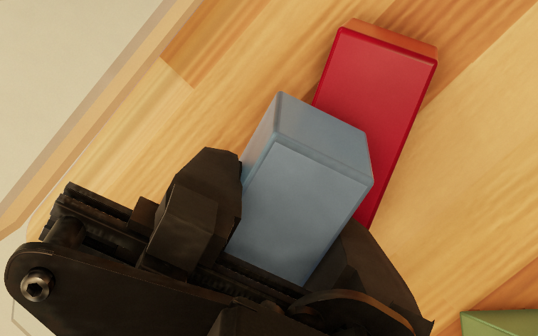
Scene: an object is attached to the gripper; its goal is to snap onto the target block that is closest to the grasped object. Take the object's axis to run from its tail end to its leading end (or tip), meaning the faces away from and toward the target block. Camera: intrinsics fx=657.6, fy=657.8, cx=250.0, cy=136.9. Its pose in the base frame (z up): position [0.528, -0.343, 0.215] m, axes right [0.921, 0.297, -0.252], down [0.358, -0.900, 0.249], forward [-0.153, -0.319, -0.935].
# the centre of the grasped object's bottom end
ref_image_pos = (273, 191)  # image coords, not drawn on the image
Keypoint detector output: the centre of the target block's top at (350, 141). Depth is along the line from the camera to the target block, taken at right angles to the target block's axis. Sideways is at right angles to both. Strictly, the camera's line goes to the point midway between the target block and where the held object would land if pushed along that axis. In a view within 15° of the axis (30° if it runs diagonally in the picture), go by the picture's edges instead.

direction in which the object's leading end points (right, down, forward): [0.09, -0.45, 0.89]
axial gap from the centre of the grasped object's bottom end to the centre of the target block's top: 8.8 mm
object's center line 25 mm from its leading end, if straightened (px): (251, 223)
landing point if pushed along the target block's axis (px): (279, 182)
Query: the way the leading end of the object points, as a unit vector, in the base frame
[-0.22, 0.14, -0.97]
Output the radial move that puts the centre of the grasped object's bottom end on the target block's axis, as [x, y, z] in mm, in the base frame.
[15.4, 19.8, 0.0]
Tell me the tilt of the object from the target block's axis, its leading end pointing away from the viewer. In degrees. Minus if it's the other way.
-6
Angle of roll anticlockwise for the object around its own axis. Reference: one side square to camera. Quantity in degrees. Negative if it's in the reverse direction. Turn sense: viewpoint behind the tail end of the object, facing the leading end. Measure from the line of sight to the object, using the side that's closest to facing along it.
-22
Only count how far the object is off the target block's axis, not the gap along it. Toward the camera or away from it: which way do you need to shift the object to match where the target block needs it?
Toward
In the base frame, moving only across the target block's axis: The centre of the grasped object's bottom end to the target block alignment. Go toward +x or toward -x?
+x
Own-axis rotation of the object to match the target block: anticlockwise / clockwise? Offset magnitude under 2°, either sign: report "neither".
anticlockwise
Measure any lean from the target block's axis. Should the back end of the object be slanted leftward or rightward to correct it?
It should be slanted leftward.
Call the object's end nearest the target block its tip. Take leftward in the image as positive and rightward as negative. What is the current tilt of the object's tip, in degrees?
14°
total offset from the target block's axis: 25.1 mm
